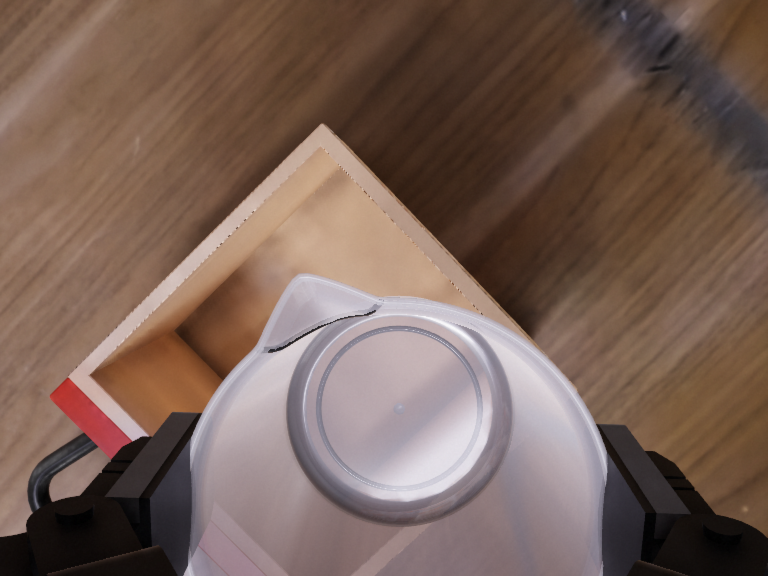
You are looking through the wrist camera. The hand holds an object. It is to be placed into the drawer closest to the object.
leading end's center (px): x=399, y=408
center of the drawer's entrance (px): x=319, y=382
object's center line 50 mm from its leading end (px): x=397, y=450
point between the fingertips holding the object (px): x=396, y=462
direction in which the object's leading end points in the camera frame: [0.03, -0.04, 1.00]
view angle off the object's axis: 11.1 deg
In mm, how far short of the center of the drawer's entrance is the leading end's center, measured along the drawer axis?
Can't tell exactly from nearly end-on: roughly 0 to 16 mm. A side view would settle it.
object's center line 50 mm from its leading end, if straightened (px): x=395, y=464
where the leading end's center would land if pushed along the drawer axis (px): x=399, y=400
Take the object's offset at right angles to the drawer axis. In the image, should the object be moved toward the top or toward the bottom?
Top
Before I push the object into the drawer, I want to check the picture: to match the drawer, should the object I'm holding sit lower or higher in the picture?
higher
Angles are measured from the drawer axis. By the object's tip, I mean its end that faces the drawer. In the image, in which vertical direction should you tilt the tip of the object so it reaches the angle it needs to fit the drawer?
Up
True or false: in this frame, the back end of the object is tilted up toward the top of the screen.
True
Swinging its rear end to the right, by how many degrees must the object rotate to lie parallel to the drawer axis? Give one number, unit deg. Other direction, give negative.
-0.5
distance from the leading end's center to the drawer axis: 25.3 mm
